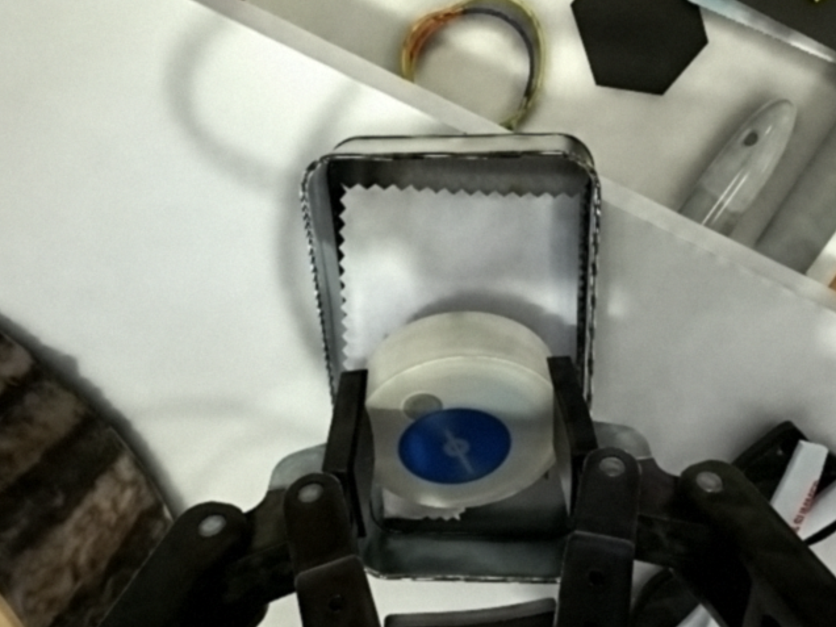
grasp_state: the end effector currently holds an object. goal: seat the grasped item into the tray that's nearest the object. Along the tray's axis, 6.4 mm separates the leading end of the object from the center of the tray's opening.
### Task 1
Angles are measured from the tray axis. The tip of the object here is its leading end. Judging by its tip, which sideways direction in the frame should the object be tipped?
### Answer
Right

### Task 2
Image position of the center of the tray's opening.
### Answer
(459,401)

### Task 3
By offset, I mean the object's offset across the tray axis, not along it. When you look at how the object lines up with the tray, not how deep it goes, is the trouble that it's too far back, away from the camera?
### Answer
No

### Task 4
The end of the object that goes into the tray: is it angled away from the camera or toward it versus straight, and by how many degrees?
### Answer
Toward the camera, 8°

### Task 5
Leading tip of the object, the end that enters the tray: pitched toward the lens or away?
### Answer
Toward the lens

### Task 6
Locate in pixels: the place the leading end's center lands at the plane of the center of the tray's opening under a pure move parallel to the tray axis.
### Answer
(462,376)

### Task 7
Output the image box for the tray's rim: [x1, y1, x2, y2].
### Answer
[299, 156, 597, 582]

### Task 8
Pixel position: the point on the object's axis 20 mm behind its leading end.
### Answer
(464,439)

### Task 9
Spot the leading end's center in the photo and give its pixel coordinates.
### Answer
(460,387)
